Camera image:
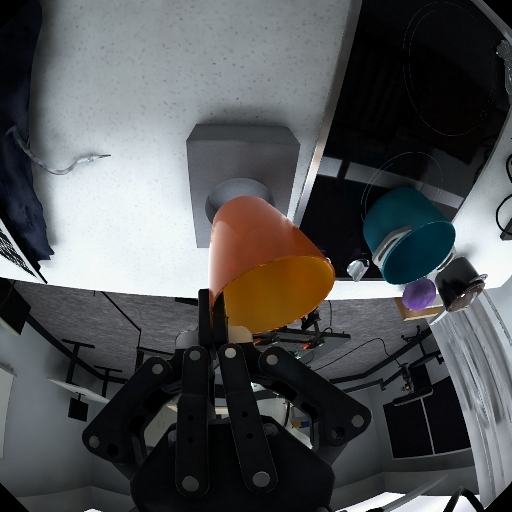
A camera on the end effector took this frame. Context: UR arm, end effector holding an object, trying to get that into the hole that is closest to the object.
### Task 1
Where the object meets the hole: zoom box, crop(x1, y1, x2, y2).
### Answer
crop(150, 110, 370, 330)
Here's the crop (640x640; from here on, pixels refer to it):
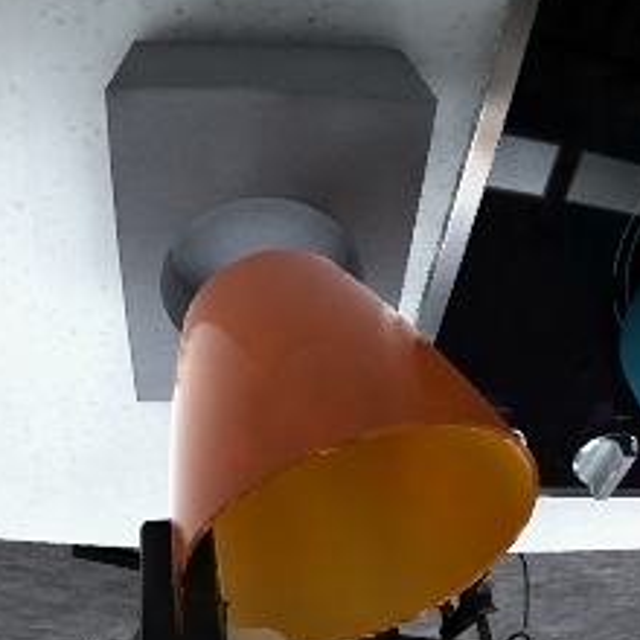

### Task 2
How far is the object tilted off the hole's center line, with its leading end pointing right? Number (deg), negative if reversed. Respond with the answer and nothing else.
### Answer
-13

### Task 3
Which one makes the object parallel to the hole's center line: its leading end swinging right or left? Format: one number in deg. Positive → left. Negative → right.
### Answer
-13

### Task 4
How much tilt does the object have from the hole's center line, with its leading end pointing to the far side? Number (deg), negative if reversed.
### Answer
0

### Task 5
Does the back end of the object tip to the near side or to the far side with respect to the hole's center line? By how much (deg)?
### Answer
0°

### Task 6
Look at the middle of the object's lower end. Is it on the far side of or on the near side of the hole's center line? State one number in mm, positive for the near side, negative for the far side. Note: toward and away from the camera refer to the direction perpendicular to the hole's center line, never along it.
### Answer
8.4

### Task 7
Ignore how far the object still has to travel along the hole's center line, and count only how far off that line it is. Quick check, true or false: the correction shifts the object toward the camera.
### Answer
False

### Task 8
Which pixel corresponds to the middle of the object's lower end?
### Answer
(271, 324)

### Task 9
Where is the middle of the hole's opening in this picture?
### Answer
(262, 288)

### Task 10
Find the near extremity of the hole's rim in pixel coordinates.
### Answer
(258, 198)

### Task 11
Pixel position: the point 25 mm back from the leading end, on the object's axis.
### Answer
(295, 383)

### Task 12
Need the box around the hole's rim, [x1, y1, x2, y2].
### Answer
[160, 198, 364, 364]

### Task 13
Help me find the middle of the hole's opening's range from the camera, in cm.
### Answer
22.0 cm

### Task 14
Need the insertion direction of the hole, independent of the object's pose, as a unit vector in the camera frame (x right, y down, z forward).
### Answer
[-0.07, -0.73, 0.68]

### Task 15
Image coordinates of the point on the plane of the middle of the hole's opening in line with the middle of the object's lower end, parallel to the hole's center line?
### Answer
(268, 266)
